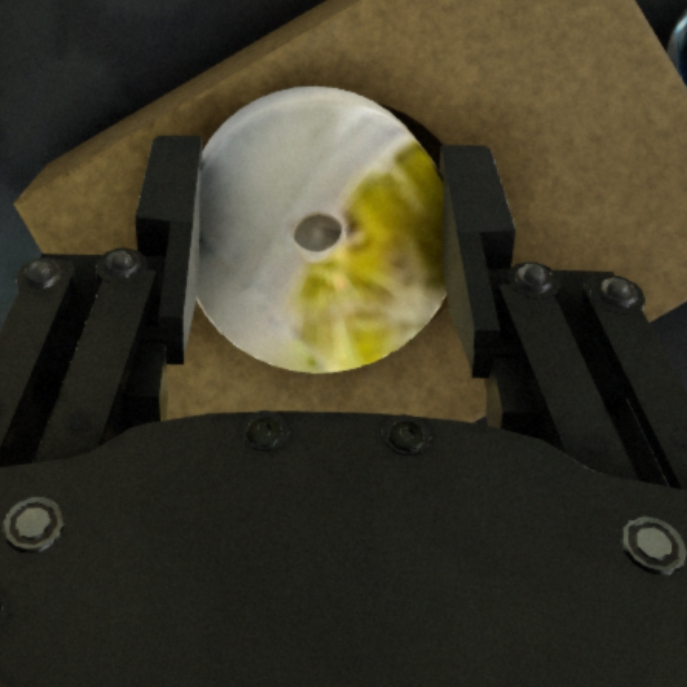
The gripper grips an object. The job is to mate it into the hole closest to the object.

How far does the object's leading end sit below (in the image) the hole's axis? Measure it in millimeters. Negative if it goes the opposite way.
-2.7
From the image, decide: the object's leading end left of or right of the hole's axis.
Left
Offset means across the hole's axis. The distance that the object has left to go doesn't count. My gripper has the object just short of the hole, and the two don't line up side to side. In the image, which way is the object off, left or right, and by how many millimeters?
Left, 5.4 mm
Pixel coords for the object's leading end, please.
(313,211)
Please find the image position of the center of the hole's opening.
(346,226)
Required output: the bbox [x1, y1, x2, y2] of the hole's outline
[218, 99, 475, 351]
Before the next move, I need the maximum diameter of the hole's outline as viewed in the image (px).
259
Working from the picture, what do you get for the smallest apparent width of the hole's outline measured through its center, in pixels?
251
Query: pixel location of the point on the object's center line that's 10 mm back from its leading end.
(316,226)
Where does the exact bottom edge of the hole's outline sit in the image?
(346,354)
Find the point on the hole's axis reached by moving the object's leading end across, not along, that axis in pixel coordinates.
(346,228)
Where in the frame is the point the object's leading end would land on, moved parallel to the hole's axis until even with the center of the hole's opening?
(313,209)
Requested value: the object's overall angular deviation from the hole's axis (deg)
1.2
